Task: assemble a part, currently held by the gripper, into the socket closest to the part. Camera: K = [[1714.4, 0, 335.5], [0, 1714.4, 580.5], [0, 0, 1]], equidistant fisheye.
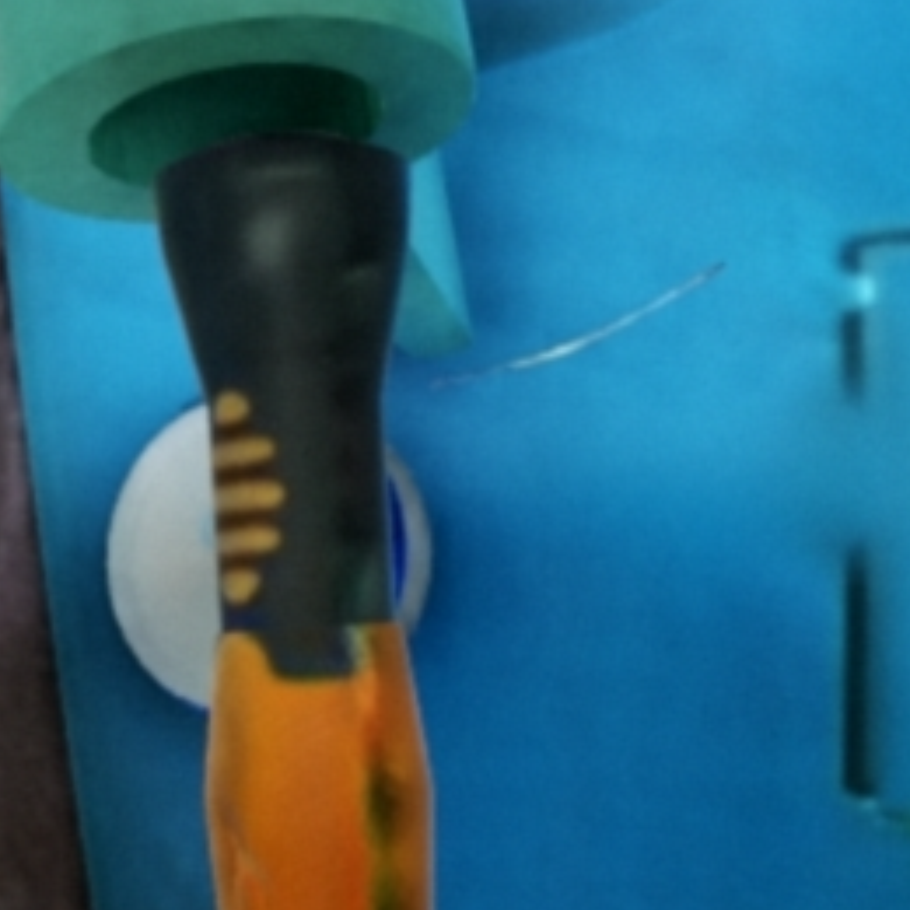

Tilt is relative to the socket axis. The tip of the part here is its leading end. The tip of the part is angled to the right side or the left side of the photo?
It is angled to the right side.
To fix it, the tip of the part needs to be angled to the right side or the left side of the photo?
It needs to be angled to the left side.
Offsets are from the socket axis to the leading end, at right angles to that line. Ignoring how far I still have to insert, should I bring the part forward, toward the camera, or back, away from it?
I should bring it forward.
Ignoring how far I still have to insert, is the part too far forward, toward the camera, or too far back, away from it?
It's too far back.
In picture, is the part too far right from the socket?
Yes
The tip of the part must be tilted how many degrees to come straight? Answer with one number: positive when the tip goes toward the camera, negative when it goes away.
-6°
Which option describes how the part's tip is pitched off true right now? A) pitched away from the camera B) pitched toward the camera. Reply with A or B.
B
